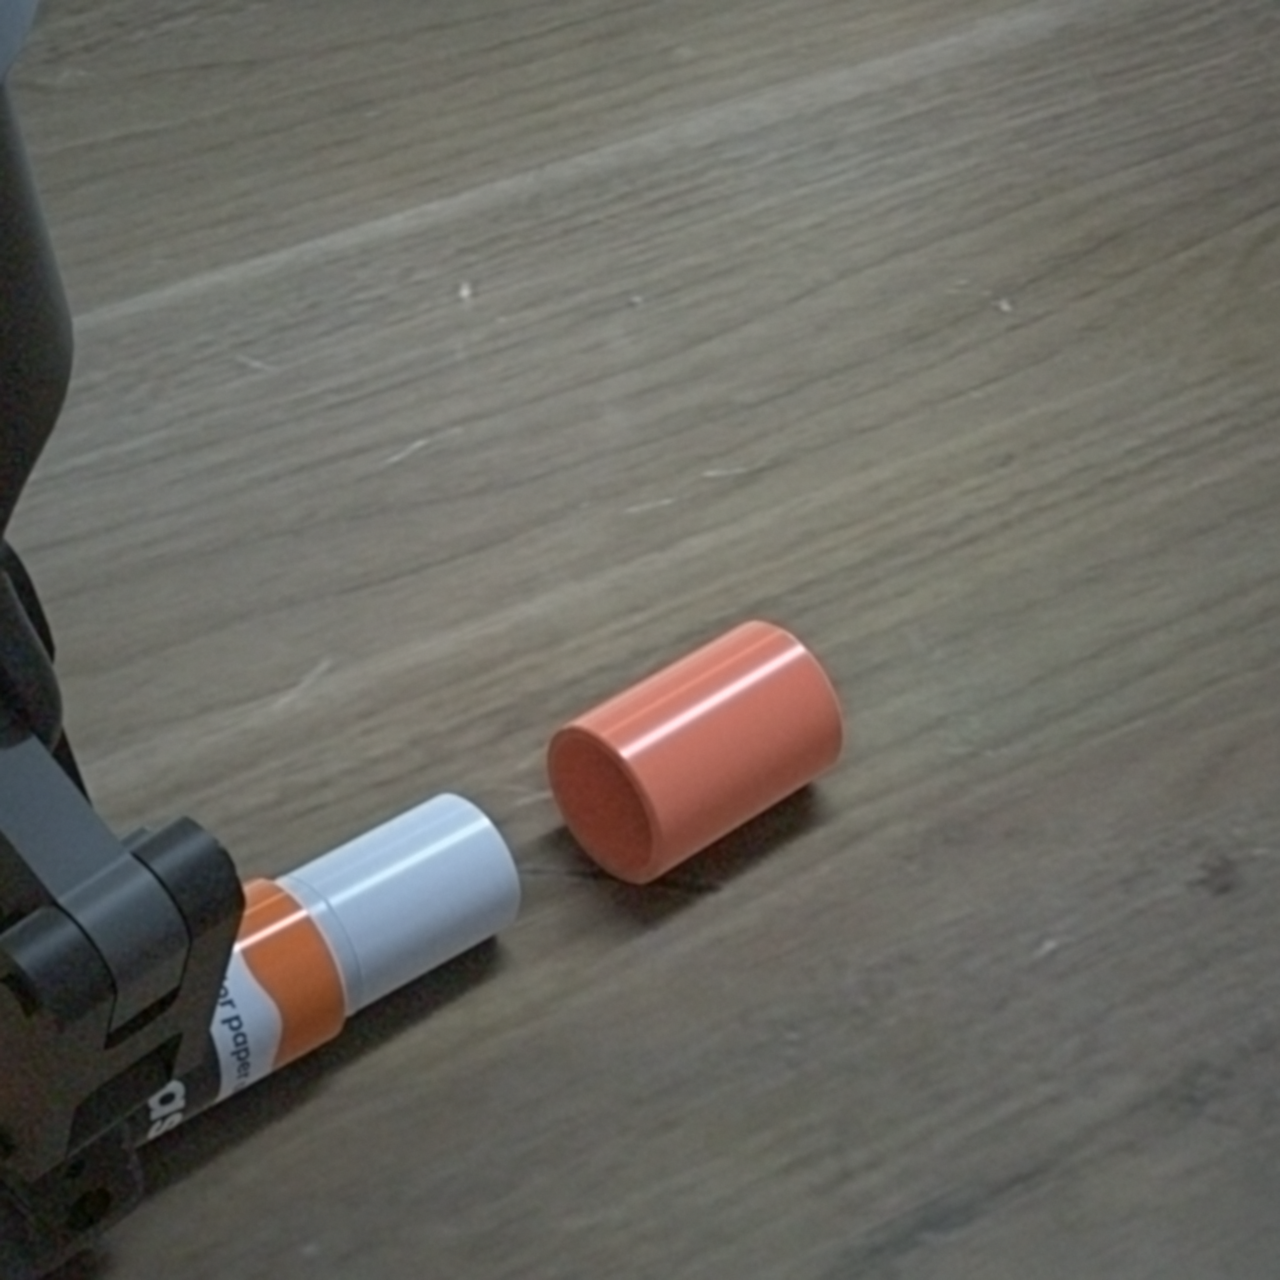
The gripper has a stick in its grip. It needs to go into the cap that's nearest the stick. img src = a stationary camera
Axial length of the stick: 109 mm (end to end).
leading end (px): [473, 860]
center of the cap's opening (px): [602, 805]
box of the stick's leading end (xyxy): [427, 793, 521, 927]
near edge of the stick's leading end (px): [504, 842]
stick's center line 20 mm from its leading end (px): [360, 921]
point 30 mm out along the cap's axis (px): [437, 904]
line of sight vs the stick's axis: 61 deg
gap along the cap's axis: 19.4 mm
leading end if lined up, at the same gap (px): [497, 868]
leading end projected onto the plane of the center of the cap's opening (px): [578, 798]
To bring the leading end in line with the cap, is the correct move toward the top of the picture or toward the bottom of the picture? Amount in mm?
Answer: down, 2.6 mm
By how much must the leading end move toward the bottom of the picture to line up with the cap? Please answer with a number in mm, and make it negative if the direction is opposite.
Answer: +2.6
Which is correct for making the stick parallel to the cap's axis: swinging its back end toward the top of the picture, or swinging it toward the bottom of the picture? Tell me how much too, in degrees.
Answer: down, 2 deg
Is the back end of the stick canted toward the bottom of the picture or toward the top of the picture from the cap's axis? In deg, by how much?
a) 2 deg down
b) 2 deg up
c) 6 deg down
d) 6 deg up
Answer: b
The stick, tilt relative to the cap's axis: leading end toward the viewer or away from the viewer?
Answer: away
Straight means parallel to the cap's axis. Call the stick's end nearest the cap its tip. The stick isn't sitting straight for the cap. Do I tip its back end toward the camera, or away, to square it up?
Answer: Away
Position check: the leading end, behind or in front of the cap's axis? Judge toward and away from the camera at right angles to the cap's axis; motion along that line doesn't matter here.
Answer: behind
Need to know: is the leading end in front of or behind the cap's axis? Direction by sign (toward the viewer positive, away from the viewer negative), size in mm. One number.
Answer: -5.0
